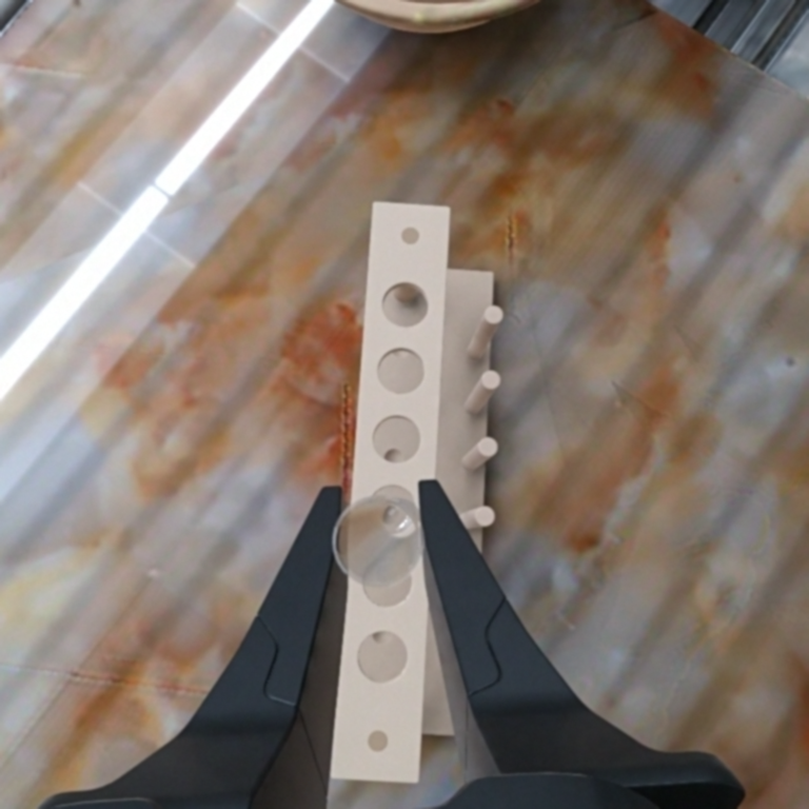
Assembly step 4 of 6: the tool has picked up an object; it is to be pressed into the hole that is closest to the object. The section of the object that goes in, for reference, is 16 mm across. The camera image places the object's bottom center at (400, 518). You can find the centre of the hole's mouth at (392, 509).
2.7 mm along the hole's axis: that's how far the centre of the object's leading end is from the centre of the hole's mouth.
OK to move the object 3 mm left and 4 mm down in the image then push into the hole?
Not yet. That move goes the wrong way. Tilt the object's back end 2.9° right and 2.7° up in the image, pivoting on its bottom. Shift the object 3 mm left and 4 mm up in the image. Then push it straight in.
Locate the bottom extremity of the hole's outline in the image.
(392, 534)
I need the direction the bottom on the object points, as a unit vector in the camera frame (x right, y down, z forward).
[0.02, 0.12, 0.99]
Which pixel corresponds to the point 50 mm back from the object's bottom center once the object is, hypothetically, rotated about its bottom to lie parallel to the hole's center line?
(405, 514)
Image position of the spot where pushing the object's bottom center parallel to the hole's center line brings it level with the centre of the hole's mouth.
(400, 518)
